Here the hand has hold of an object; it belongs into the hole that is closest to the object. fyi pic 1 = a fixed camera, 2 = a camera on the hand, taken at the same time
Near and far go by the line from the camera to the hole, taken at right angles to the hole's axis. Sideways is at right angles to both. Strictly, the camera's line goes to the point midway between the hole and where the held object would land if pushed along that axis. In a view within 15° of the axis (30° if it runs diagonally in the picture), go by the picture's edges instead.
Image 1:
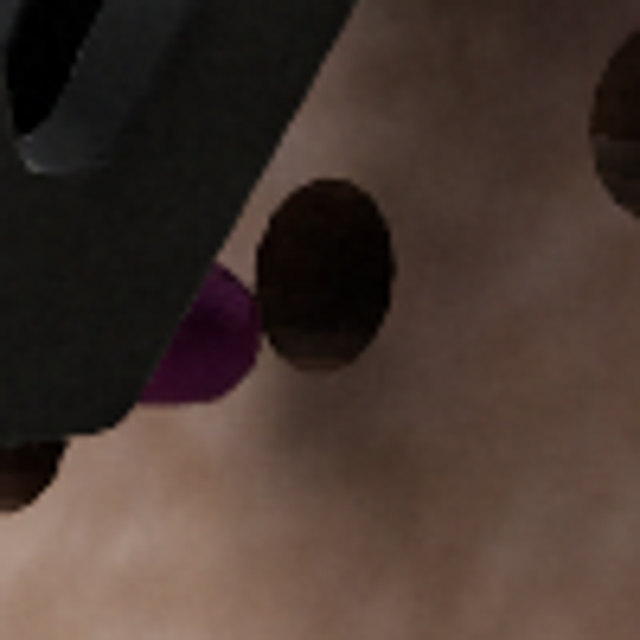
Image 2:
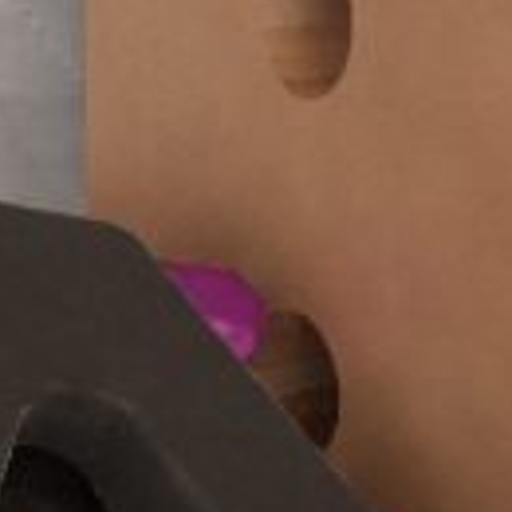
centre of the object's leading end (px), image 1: (231, 332)
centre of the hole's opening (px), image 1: (323, 275)
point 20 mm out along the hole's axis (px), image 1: (32, 240)
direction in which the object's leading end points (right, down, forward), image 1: [0.82, 0.02, 0.57]
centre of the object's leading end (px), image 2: (242, 322)
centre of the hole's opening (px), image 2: (295, 382)
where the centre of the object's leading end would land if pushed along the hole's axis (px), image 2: (281, 315)
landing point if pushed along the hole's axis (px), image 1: (272, 337)
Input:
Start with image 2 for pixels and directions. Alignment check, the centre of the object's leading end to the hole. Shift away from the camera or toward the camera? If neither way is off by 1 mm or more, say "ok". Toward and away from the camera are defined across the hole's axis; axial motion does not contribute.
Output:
ok
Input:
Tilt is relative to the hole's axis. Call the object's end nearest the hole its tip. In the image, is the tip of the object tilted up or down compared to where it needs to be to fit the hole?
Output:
down
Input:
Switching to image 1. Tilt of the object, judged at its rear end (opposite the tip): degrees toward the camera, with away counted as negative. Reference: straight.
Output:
-9°
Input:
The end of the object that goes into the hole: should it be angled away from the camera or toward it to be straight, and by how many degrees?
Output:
Away from the camera, 9°
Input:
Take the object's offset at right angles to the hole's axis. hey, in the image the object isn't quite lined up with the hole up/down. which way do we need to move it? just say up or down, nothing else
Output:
up
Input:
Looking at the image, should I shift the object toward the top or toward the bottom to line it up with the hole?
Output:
Shift it toward the top of the image.
